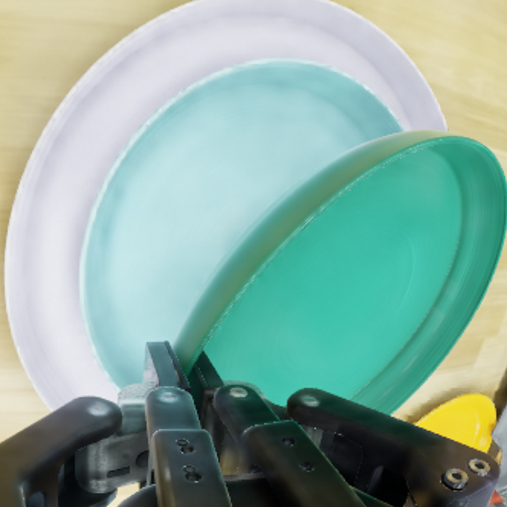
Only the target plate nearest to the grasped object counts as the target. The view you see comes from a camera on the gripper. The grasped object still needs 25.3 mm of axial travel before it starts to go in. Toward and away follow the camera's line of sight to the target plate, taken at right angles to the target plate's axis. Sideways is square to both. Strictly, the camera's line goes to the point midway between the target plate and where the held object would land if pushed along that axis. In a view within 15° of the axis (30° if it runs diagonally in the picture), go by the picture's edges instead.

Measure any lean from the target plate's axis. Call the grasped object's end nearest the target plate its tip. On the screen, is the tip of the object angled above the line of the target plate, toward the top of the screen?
Yes
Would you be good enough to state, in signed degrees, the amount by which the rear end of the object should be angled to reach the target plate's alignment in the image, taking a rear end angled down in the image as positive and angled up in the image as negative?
-7°
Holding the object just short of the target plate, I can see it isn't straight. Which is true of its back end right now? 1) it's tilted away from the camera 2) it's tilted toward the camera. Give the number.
1
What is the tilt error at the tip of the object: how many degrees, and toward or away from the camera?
16° toward the camera
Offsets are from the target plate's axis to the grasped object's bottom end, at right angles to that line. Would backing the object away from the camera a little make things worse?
Yes
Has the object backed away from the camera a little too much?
Yes
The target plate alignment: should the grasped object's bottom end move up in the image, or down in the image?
Up
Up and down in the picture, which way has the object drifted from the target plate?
Down
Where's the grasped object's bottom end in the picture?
(335, 316)
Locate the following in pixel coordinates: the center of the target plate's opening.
(283, 271)
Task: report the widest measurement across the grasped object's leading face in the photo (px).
382
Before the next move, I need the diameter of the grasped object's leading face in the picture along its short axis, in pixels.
196
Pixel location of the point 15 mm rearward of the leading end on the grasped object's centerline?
(356, 339)
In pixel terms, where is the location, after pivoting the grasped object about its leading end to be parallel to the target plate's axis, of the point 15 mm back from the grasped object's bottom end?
(354, 332)
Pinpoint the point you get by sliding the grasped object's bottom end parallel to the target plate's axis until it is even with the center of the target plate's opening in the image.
(306, 292)
